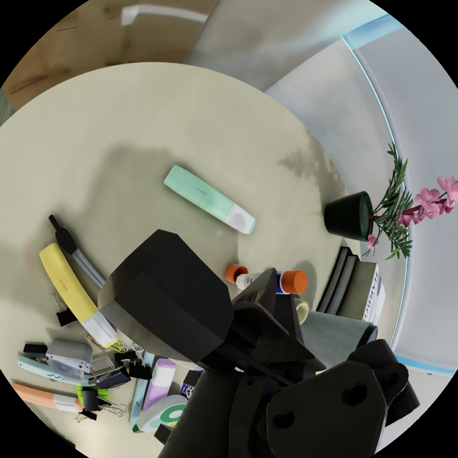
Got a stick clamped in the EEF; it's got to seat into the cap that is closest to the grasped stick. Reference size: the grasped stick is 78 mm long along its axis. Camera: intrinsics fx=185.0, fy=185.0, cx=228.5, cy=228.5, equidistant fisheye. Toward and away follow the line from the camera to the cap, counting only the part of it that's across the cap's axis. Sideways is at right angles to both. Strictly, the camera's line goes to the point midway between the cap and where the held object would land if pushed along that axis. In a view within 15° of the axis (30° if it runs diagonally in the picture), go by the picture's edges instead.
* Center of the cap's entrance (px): [241, 275]
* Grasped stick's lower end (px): [242, 281]
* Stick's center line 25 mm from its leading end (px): [257, 282]
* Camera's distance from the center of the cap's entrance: 20.5 cm
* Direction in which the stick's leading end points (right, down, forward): [-0.52, 0.22, 0.83]
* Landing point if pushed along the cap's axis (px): [240, 280]
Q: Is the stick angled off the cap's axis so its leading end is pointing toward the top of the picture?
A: No
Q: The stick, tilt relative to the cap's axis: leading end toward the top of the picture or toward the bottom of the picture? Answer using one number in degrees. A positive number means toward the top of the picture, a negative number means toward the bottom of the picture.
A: -12
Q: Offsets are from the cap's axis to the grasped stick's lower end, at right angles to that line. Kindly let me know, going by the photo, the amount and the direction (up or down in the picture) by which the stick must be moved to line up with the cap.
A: Up, 5.7 mm
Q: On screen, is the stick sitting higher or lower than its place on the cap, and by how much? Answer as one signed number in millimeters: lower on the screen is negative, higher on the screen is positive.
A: -5.7 mm
